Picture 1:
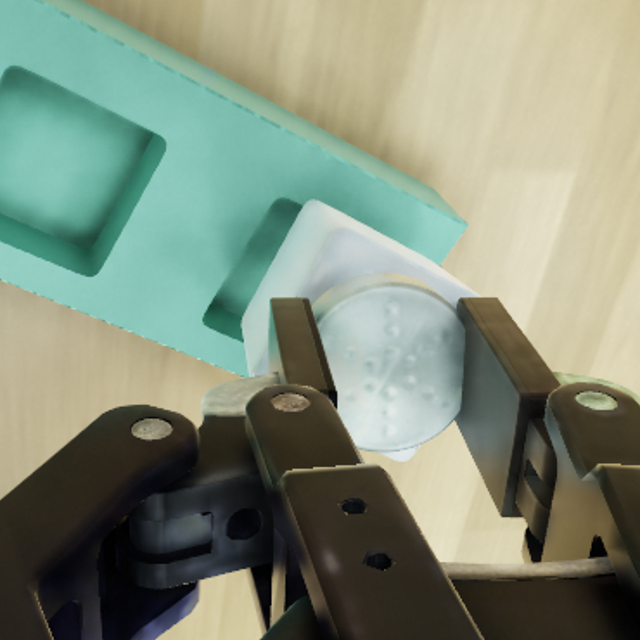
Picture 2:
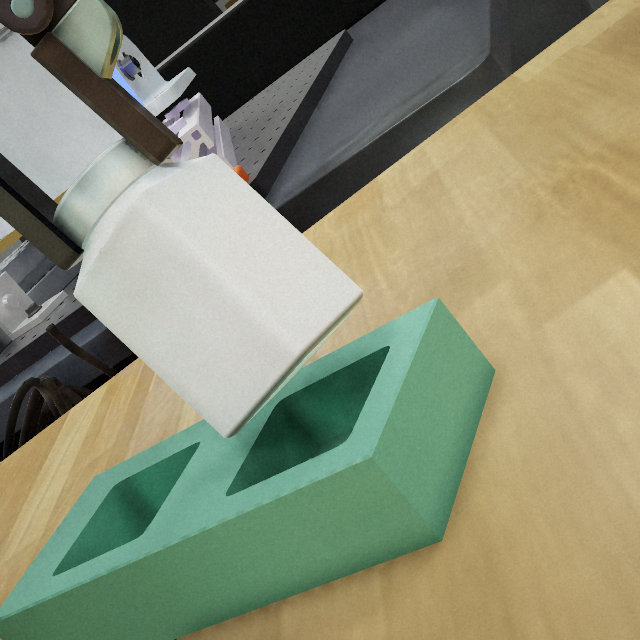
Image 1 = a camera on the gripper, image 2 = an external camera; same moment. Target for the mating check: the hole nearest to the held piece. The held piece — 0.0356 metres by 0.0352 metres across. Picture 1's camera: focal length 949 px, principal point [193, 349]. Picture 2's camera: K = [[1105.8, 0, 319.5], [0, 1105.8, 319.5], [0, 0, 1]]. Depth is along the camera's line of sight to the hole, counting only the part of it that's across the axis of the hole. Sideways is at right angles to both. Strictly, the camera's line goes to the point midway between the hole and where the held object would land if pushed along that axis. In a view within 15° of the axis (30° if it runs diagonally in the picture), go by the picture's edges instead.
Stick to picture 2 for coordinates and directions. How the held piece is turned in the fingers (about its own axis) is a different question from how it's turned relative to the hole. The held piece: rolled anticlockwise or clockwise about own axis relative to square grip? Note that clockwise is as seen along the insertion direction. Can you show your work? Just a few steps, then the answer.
Across its leading end, its midline runs from [260, 410] to [340, 320]
Square in the fingers, that would run from [248, 422] to [350, 312]
So it's rolled about 28° clockwise
Answer: clockwise
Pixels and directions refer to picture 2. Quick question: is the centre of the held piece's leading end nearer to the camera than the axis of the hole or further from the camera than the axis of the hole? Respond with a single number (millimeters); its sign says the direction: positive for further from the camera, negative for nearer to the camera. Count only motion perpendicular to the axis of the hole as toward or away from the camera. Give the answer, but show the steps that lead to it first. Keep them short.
Picture 2: leading end at [299, 367], hole at [308, 419]
Picture 1: leading end at [337, 295], hole at [302, 290]
Let g be the gap along the axis, d the offset away from picture 2's camera, and s the offset to the right in picture 2
s ≈ 6.2 mm
In picture 2 it looks 10.8 mm out along the axis: 0.94 g + 0.33 d = 10.8
In picture 1 it looks 5.0 mm out along the axis: 0.53 g - 0.8 d + 0.28 s = 5.0
Solving: g = 10.5 mm, d = 2.9 mm
Answer: 2.9
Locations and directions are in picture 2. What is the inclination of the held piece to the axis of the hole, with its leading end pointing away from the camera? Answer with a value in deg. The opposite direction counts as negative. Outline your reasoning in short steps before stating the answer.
If it were straight, the held piece would be seen about 73° from end-on
It's seen about 92° from end-on
Its back end leans 92 - 73 = 19° further from the camera, so its leading end points nearer to the camera
Answer: -19
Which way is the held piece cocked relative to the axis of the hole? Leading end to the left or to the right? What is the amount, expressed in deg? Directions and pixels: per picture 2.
right, 7 degrees
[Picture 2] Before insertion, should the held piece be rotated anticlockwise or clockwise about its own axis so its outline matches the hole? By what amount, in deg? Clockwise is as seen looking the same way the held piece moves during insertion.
clockwise, 1 degree
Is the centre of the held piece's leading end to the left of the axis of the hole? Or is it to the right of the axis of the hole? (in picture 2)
right
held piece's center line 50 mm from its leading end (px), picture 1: [372, 348]
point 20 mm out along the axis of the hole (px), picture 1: [324, 330]
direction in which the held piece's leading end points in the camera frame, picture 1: [0.01, -0.25, 0.97]
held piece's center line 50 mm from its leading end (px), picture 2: [145, 223]
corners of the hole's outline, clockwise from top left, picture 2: [277, 401], [393, 342], [347, 442], [221, 499]
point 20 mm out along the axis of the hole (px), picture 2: [255, 357]
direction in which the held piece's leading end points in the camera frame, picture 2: [0.73, 0.68, -0.04]
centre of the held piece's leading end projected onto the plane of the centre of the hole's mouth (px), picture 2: [326, 399]
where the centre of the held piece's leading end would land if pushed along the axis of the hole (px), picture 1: [325, 275]
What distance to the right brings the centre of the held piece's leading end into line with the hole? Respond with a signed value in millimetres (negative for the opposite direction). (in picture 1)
-6.8
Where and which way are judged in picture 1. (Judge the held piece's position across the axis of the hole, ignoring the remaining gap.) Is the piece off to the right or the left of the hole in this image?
The right
